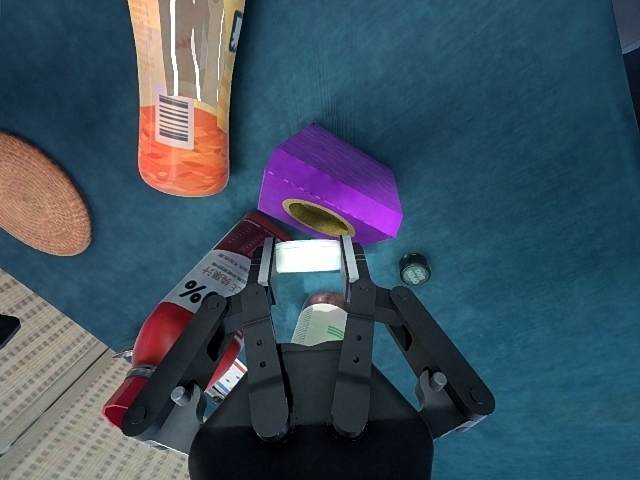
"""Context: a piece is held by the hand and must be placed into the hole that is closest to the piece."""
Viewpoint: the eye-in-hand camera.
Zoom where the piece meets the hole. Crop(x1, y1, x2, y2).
crop(260, 190, 370, 300)
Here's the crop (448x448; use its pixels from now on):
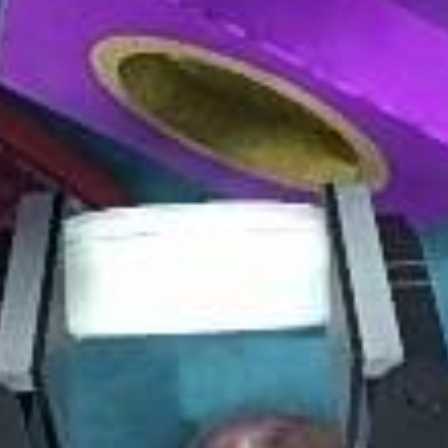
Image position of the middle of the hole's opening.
(237, 122)
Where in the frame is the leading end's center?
(196, 217)
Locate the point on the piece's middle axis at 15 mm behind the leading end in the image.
(200, 314)
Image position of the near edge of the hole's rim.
(256, 80)
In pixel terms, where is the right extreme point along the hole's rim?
(357, 175)
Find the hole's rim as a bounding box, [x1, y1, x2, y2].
[117, 52, 360, 182]
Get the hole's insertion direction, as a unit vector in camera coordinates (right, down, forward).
[0.38, -0.89, 0.24]
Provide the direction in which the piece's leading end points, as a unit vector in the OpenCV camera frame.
[-0.05, -0.99, 0.11]
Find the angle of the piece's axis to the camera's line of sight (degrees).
84.6 deg
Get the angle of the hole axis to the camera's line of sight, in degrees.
72.2 deg
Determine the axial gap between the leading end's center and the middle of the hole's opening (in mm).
16.7 mm
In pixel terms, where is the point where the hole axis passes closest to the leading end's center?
(196, 217)
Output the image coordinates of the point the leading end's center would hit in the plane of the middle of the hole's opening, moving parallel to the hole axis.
(237, 122)
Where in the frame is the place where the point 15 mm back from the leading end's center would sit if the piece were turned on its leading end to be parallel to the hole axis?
(156, 305)
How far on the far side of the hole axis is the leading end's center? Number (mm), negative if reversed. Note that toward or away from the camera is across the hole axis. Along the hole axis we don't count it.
+0.1
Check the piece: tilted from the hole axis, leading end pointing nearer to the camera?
yes
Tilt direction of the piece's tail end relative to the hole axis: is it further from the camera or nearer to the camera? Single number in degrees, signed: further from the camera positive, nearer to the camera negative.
+6.2
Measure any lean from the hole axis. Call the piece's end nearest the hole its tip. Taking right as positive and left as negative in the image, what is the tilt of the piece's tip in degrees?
-26.0°
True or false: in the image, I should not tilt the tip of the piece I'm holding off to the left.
True
